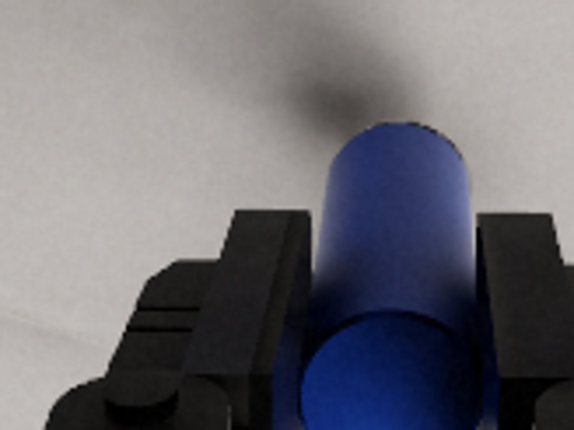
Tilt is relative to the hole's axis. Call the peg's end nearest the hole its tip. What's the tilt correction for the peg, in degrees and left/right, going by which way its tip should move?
1.8° left
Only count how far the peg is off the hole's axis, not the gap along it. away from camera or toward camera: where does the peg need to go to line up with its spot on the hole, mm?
away from camera, 4.0 mm
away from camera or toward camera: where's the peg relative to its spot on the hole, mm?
toward camera, 4.0 mm
